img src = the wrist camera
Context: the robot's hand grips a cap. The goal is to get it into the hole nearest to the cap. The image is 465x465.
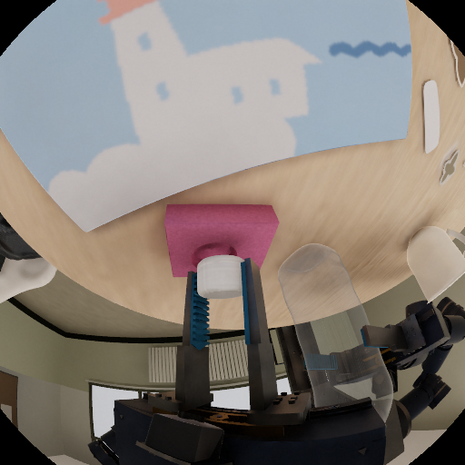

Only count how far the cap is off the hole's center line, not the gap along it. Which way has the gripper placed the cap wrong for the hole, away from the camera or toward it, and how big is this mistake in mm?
Toward the camera, 10 mm.
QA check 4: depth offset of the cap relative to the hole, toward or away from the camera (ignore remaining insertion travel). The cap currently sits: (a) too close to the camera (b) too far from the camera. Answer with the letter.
a
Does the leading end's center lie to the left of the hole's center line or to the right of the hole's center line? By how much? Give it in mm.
right, 5 mm
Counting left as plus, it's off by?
-5 mm
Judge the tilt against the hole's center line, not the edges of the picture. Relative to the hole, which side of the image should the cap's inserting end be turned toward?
Left
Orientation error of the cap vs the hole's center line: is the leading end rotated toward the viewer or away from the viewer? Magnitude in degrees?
toward, 15 degrees
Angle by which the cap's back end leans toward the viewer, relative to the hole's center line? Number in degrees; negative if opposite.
-15
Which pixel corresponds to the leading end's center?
(221, 263)
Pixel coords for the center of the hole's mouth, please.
(214, 258)
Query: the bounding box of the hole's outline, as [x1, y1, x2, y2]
[190, 242, 237, 271]
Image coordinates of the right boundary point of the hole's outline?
(237, 255)
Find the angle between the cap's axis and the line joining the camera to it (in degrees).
70 degrees
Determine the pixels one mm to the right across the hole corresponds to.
1.3
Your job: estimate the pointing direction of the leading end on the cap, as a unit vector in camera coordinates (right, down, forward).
[-0.07, -0.87, 0.48]
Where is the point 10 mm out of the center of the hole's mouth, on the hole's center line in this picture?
(215, 269)
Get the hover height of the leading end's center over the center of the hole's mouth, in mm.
12 mm
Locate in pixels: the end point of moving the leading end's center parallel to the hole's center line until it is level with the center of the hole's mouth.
(219, 248)
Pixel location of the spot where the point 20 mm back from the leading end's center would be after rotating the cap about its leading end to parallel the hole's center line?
(225, 289)
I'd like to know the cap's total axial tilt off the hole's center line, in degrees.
15 degrees
